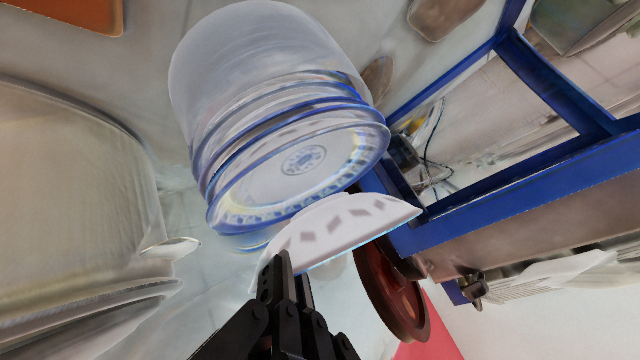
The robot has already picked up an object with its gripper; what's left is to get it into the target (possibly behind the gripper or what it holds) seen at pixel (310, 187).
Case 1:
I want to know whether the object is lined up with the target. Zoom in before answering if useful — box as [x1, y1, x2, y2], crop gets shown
[150, 0, 460, 310]
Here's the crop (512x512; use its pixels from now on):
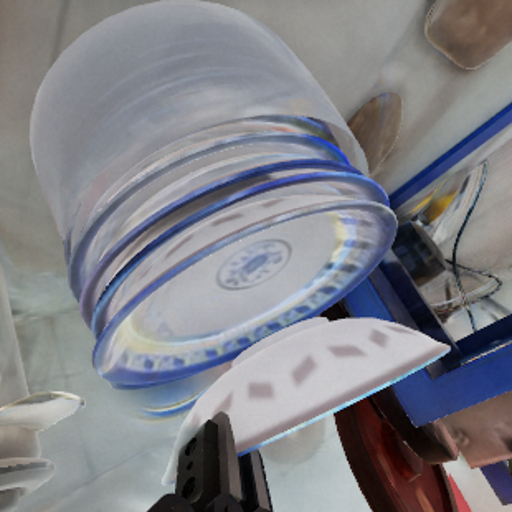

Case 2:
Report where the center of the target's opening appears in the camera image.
(264, 310)

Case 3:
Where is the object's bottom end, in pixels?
(280, 343)

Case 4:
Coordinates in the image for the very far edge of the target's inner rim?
(277, 335)

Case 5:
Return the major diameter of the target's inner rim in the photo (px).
310 px

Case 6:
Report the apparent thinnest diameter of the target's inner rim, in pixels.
100 px

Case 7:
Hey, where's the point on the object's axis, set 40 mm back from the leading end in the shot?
(307, 399)

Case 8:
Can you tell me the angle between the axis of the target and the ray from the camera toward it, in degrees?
73 degrees

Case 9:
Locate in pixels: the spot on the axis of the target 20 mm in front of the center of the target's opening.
(279, 340)

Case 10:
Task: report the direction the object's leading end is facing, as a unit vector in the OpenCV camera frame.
[-0.42, -0.85, 0.32]

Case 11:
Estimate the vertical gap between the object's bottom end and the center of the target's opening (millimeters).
16 mm

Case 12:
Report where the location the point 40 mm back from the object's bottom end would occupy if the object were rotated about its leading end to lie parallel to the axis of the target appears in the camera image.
(308, 399)

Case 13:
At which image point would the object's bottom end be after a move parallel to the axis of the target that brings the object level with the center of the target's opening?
(270, 322)

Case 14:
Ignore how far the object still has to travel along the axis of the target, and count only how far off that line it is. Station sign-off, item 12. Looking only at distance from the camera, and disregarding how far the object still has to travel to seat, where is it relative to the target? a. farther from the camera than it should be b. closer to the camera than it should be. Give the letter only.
a

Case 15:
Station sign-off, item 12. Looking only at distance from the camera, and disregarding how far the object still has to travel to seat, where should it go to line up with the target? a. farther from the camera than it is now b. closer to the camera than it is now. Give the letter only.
b

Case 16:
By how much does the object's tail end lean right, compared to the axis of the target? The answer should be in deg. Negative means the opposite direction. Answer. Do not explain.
-1
